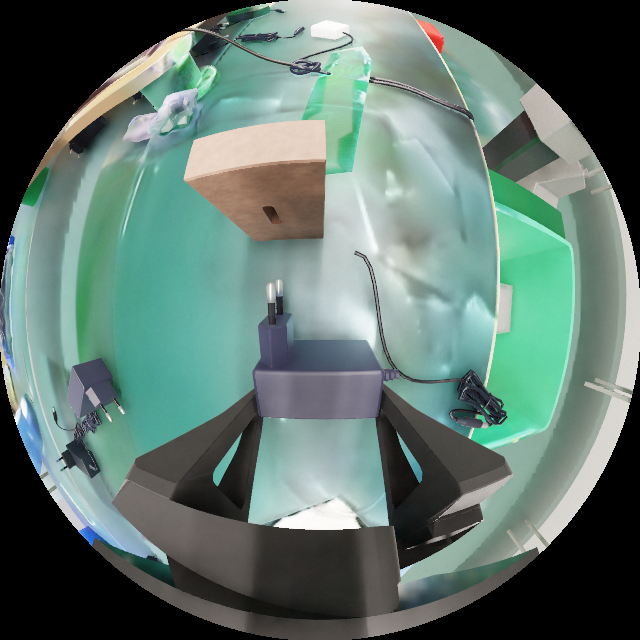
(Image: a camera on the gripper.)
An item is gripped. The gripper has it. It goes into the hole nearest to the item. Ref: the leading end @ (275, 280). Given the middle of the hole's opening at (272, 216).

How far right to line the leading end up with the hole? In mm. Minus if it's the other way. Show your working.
Leading end at (275, 280), hole at (272, 216)
Gap along the axis ≈ 31.4 mm
Pushed straight in, it lands at (276, 219)
Its miss has a component of 3.6 px right
Scale that way ≈ 2.02 px/mm
Offset = 3.6 / 2.02 = 1.8 mm
Final answer: -1.8

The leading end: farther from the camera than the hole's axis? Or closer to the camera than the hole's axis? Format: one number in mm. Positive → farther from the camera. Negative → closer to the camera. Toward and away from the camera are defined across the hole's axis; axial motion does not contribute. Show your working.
Leading end at (275, 280), hole at (272, 216)
Gap along the axis ≈ 31.4 mm
Pushed straight in, it lands at (276, 219)
Its miss has a component of 3.3 px farther from the camera
Scale that way ≈ 0.73 px/mm
Offset = 3.3 / 0.73 = 4.5 mm
Final answer: +4.5

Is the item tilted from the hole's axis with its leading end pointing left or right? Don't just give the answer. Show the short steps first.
Leading end at (275, 280)
50 mm back along its center line: (280, 373)
If it were straight, that would be at (278, 380)
The difference has a component of 3.0 px right
At about 1.89 px/mm, that's 3.0 / 1.89 = 1.6 mm
Its back end leans asin(1.6 / 50) = 2° that way, so its leading end points left
Final answer: left

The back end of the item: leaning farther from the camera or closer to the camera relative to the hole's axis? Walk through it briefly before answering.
If it were straight, the item would be seen about 84° from end-on
It's seen about 94° from end-on
Its back end leans 94 - 84 = 10° farther from the camera, so its leading end points closer to the camera
Final answer: farther

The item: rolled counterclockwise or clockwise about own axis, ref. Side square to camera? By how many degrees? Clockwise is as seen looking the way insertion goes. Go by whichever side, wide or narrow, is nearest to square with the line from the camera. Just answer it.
counterclockwise, 12°

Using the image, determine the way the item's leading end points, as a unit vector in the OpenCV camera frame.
[0.00, -0.97, -0.26]
